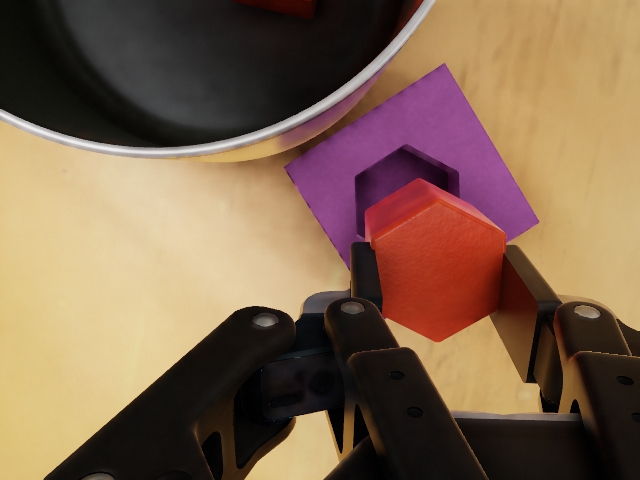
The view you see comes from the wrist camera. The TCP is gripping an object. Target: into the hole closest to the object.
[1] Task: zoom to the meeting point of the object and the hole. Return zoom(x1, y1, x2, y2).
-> zoom(250, 20, 600, 370)
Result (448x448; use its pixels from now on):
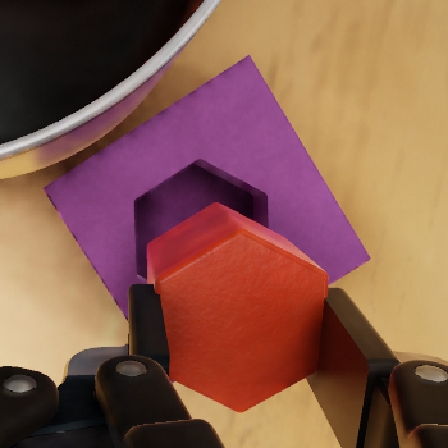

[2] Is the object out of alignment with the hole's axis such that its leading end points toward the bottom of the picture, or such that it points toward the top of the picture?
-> up

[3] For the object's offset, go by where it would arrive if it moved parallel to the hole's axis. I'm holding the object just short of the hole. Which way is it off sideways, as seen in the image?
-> Right.

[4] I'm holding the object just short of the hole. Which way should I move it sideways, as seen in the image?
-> Left.

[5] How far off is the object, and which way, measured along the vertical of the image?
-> 11 mm toward the bottom

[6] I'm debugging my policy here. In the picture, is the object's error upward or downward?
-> Downward
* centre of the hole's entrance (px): (201, 236)
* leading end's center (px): (215, 279)
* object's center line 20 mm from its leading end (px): (227, 299)
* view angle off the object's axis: 16.6°
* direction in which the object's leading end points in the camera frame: [0.03, -0.25, 0.97]

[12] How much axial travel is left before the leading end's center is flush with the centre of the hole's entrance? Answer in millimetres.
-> Can't tell exactly when looking along the axis: about 0 to 13 mm. A side view would help.
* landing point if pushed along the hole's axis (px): (209, 275)
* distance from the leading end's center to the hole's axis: 11 mm
